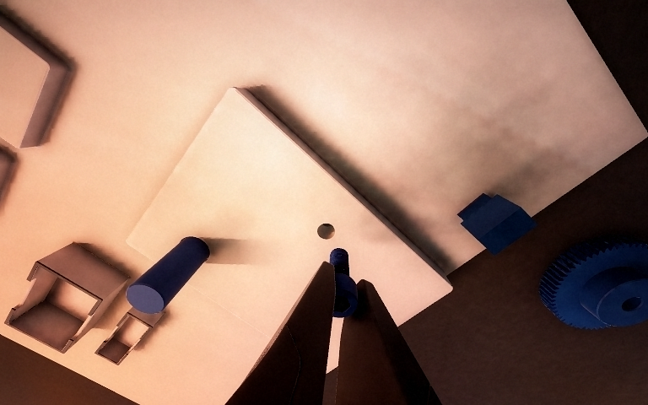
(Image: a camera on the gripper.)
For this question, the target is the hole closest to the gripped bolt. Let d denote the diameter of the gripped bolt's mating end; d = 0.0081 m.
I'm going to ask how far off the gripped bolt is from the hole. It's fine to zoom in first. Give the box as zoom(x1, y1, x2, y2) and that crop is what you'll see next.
zoom(270, 200, 390, 320)
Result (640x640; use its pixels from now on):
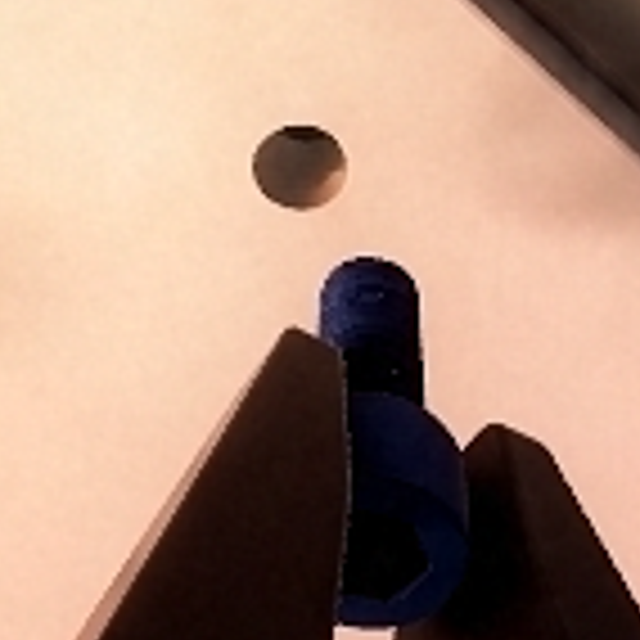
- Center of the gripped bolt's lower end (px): (369,294)
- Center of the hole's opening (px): (300,168)
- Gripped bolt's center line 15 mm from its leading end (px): (369,414)
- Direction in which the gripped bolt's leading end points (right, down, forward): [0.06, -0.36, 0.93]
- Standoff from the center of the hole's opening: 17.6 mm
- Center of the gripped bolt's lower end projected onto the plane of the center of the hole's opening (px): (367,187)
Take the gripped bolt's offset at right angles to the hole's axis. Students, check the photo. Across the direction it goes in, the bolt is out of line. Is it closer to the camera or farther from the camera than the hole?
Farther
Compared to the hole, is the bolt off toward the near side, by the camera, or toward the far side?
Toward the far side, 1.8 mm.
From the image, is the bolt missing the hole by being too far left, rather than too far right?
No
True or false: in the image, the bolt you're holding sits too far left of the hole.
False
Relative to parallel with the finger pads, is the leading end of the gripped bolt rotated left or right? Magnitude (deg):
1° right
